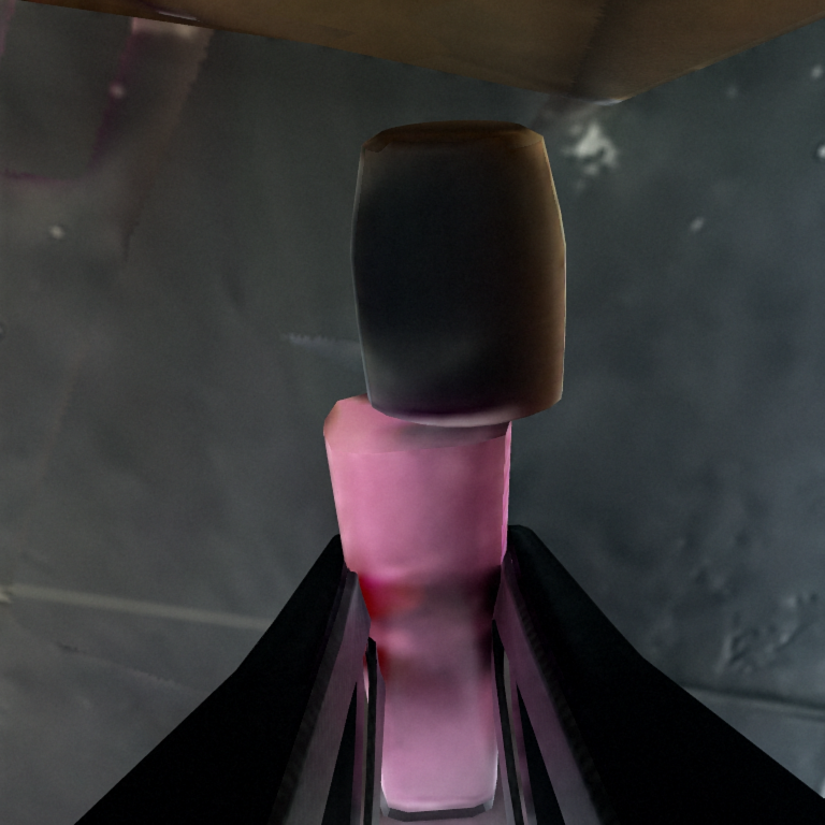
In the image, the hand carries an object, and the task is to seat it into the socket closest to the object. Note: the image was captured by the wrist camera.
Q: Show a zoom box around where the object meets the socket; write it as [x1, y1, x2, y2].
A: [220, 465, 580, 825]
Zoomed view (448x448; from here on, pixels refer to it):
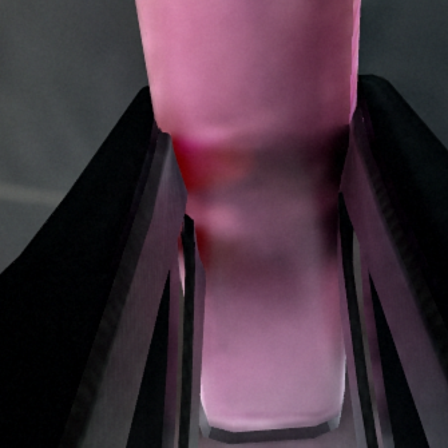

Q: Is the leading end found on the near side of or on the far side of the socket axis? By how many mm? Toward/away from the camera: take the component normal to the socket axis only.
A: 0.0 mm

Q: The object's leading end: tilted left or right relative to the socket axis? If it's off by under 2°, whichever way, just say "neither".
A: neither

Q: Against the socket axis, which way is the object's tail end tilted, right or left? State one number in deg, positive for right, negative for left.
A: -1

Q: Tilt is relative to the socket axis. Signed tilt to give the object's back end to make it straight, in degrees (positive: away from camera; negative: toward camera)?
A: -5°
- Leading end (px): [272, 391]
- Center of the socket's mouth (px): [268, 394]
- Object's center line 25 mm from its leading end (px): [266, 301]
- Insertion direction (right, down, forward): [0.04, 0.72, 0.70]
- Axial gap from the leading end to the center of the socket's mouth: 1.1 mm
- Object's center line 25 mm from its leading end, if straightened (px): [270, 318]
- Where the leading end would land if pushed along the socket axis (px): [272, 394]
